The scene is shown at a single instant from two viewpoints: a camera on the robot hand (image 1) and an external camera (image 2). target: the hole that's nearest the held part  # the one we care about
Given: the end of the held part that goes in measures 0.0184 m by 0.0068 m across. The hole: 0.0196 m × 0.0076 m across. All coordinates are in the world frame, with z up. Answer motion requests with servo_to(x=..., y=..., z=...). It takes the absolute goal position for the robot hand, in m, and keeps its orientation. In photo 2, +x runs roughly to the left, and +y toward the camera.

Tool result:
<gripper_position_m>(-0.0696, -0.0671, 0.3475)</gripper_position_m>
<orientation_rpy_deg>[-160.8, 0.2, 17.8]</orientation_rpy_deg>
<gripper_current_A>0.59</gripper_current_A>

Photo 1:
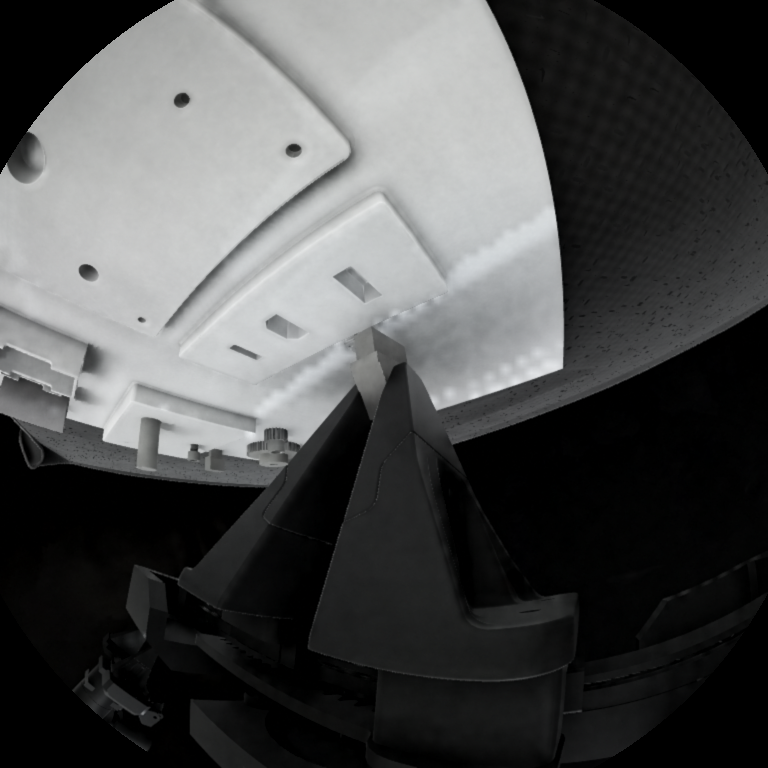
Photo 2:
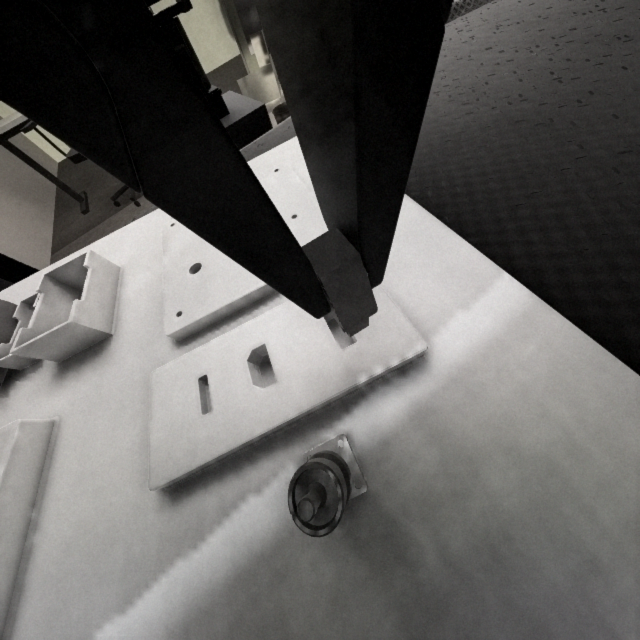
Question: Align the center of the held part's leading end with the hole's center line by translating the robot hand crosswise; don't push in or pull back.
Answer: servo_to(x=-0.0657, y=-0.0716, z=0.3475)
